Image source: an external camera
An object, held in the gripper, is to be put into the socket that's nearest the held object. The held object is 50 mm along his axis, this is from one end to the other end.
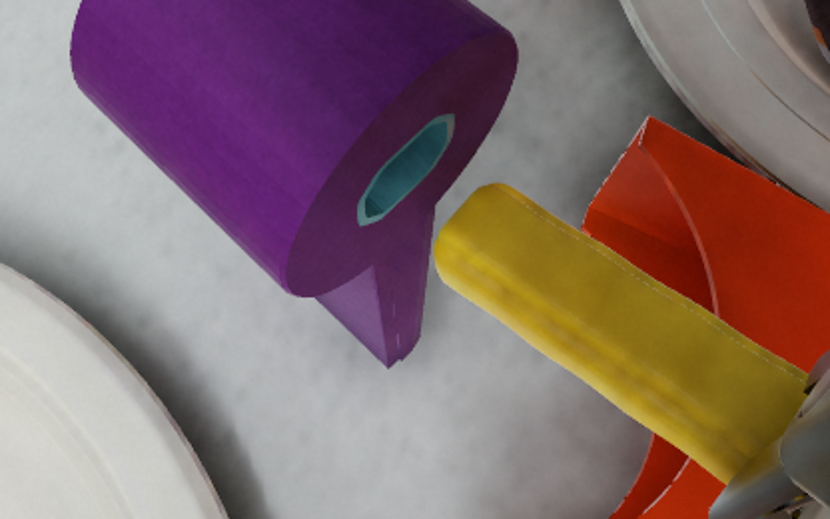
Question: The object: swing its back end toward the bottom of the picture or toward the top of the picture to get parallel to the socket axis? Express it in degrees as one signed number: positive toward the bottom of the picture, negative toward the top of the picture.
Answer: +6
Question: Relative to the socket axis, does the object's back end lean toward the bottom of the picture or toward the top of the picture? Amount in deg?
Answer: 6° up
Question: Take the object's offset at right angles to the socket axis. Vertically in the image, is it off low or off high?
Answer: Low
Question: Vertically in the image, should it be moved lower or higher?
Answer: Higher
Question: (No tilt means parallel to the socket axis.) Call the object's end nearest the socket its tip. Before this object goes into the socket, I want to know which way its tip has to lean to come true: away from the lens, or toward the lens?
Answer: Toward the lens
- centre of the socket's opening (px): (406, 170)
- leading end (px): (459, 221)
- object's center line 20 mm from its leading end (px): (612, 325)
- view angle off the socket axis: 73°
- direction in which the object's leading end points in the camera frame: [-0.69, -0.46, 0.56]
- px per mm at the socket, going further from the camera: 2.6
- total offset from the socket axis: 2 mm
